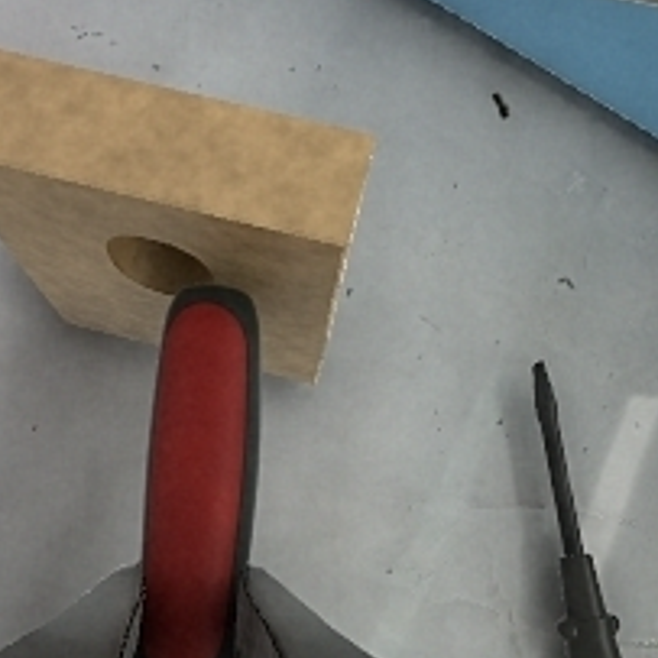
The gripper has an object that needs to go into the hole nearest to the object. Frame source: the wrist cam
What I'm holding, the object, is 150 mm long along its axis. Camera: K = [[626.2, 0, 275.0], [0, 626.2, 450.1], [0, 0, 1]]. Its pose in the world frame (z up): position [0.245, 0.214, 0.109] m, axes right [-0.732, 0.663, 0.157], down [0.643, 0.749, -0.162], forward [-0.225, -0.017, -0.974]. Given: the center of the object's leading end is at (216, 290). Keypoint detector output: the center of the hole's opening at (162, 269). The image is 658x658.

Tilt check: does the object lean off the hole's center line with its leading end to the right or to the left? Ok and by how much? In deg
10° left
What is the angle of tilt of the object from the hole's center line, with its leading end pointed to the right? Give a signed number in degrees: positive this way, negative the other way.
-10
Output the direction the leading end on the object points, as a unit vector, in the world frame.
[-0.73, -0.69, 0.00]
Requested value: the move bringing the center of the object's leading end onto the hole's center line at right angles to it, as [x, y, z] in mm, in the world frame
[5.5, -8.4, -0.6]
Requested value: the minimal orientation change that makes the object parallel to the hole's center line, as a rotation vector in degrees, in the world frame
[0, 0, -10]
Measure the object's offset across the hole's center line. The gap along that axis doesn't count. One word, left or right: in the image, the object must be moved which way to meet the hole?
left
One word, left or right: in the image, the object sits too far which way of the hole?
right
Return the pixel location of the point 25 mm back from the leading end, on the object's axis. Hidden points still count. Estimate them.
(202, 430)
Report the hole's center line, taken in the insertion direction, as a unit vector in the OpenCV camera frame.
[0.25, -0.95, 0.20]
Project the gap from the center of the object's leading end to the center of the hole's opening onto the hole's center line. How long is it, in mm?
1 mm
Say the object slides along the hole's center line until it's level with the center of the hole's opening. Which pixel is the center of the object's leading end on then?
(218, 285)
